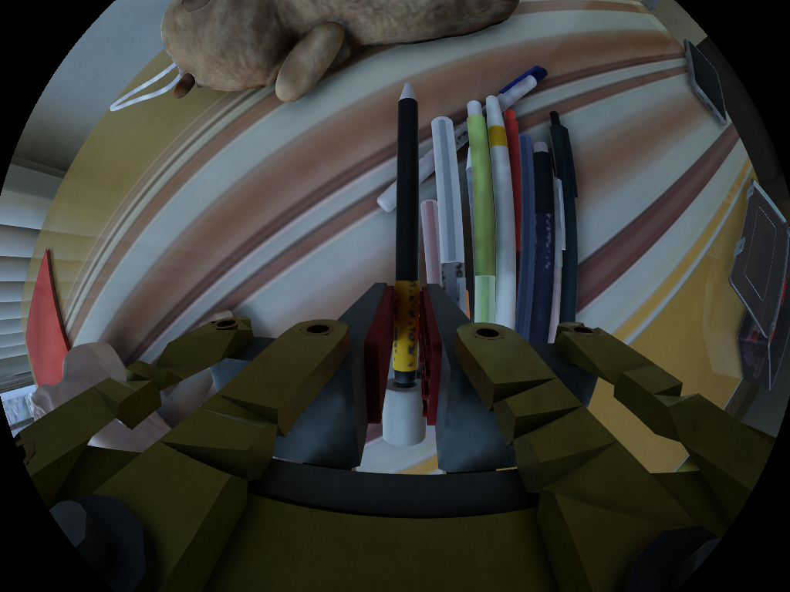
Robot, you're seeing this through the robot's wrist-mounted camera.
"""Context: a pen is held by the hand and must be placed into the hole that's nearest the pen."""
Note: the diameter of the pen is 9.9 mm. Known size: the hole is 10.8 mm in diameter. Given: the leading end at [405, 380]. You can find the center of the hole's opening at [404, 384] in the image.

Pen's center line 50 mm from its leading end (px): [407, 256]
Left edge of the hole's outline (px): [392, 383]
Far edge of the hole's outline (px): [404, 380]
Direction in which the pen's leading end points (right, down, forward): [-0.01, 1.00, 0.04]
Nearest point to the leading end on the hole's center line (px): [404, 374]
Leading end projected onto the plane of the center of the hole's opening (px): [404, 391]
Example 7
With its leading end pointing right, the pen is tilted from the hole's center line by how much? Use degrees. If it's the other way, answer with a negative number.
-1
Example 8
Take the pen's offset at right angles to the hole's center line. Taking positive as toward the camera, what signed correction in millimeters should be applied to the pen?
-9 mm
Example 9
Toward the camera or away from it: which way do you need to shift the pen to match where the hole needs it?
Away
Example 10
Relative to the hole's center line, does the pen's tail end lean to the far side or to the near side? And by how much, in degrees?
Near side, 1 deg
